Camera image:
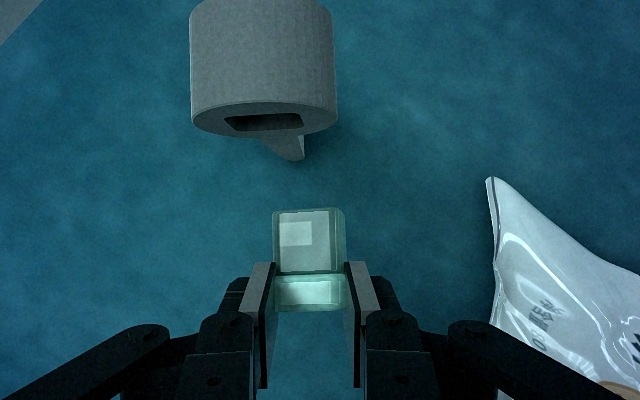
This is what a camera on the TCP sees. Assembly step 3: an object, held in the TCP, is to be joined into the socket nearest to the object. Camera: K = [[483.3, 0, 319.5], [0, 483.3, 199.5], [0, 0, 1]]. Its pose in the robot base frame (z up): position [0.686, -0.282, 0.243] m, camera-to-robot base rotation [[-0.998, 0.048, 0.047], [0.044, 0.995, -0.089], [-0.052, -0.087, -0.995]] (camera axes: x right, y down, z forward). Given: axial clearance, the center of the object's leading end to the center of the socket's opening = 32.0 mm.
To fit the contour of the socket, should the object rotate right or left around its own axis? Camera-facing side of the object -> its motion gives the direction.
right
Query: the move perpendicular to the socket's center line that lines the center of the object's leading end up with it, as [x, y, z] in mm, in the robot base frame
[13.9, 0.0, -1.5]
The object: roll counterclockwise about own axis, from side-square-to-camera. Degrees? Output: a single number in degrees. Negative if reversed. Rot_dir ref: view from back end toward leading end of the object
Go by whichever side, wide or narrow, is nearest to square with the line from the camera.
11
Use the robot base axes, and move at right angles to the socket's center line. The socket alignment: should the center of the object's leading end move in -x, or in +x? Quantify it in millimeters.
13.9 mm +x
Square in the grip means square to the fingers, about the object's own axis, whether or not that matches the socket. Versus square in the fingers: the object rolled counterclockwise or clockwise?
counterclockwise
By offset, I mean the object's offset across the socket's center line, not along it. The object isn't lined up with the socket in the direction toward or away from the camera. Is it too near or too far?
Too near
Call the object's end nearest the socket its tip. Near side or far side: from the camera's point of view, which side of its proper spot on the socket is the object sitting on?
Near side
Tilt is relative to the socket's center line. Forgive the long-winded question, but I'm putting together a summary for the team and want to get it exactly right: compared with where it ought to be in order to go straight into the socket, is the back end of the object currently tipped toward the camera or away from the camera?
Toward
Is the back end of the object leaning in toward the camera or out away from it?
toward
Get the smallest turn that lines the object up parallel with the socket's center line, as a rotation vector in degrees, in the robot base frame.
[-6, 0, 0]
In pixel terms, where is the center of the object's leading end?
[309, 212]
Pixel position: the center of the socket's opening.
[265, 122]
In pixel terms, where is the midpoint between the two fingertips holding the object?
[310, 298]
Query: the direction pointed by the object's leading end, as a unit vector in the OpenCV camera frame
[-0.04, -0.98, 0.19]
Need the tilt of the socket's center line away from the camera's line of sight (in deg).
76
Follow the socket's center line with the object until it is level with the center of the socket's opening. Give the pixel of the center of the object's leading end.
[305, 119]
